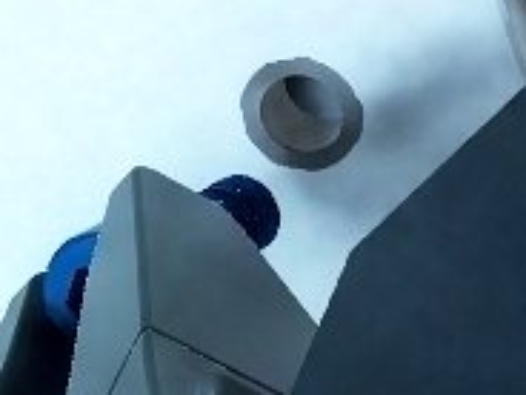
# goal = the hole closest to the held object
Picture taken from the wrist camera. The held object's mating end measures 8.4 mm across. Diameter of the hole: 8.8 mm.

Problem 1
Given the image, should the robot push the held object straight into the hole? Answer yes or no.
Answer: No. Tilt the held object's back end 12° to the right and 6° toward the bottom of the picture, pivoting on its leading end. Shift the held object 3 mm to the right and 7 mm toward the top of the picture. Then slide it straight in.
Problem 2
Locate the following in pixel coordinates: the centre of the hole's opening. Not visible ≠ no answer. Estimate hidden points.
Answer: (300, 114)
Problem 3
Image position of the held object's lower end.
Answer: (244, 212)
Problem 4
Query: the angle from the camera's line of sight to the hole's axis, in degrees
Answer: 26°
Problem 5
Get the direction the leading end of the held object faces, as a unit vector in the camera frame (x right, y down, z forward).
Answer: [0.52, -0.21, 0.83]
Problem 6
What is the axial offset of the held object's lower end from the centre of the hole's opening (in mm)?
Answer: 11 mm
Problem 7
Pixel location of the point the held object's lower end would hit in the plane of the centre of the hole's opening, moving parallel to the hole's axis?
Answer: (271, 171)
